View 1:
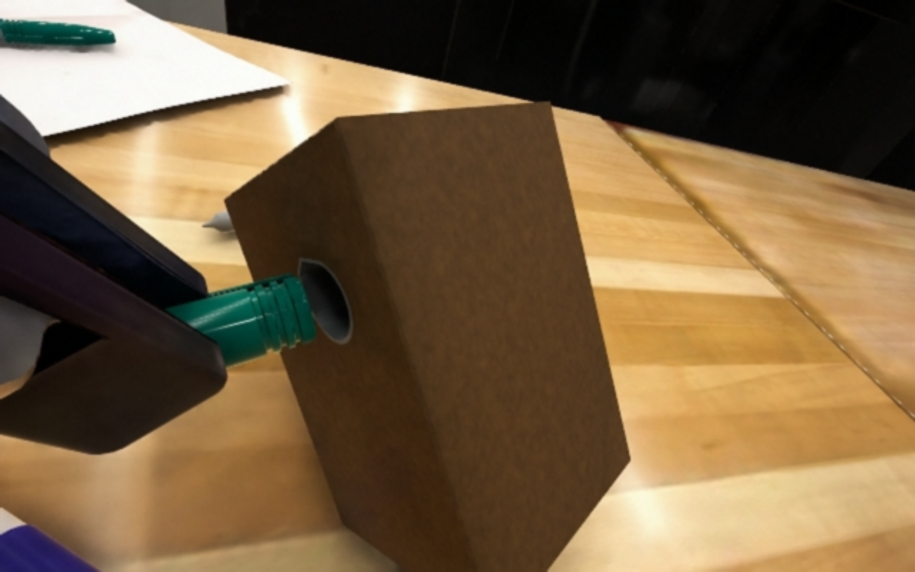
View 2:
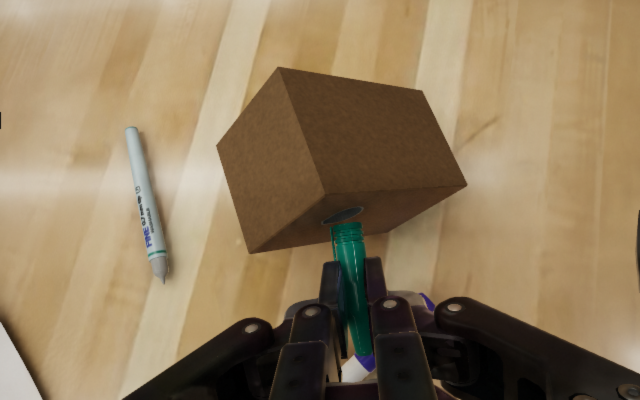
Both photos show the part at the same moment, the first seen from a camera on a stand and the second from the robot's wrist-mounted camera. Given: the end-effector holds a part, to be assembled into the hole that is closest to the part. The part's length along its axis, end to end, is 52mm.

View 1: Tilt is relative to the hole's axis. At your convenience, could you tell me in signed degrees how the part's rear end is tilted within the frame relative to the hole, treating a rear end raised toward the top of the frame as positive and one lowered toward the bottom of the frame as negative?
+4°
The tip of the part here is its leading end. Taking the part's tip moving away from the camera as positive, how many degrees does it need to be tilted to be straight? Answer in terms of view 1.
14°
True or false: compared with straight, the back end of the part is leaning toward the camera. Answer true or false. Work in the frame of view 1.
false
